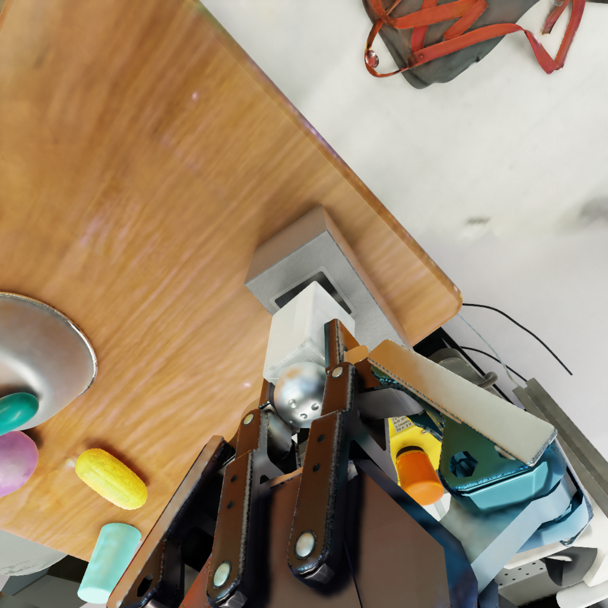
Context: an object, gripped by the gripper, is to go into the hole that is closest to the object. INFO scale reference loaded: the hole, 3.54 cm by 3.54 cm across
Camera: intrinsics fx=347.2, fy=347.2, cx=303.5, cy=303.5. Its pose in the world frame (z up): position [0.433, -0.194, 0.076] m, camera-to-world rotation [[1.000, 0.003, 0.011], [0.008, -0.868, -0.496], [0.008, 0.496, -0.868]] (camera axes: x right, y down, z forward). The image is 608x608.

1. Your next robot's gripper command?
Swing the object's back end 4 degrees right and 5 degrees to the far side, pivoting on its leading end. Twist it 9 degrees clockwise, as seen from its back end. Shift the object 0.6 mm to the far side. Then guide it straight in.
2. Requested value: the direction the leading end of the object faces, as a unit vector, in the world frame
[0.08, -0.07, -0.99]
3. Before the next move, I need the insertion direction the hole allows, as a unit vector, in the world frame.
[0.00, 0.00, -1.00]
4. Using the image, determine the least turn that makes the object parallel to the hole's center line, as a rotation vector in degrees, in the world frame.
[4, 5, 0]
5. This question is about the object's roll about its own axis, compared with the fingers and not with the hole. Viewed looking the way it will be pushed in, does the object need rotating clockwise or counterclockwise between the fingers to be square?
clockwise
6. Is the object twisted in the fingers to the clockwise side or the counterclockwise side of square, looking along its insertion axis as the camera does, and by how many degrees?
the counterclockwise side, 7 degrees
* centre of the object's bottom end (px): (313, 318)
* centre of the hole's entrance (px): (313, 306)
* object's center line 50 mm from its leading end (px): (308, 369)
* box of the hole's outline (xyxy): [273, 270, 352, 339]
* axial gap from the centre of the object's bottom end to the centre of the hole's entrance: 14.7 mm
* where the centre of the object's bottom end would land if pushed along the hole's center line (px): (312, 305)
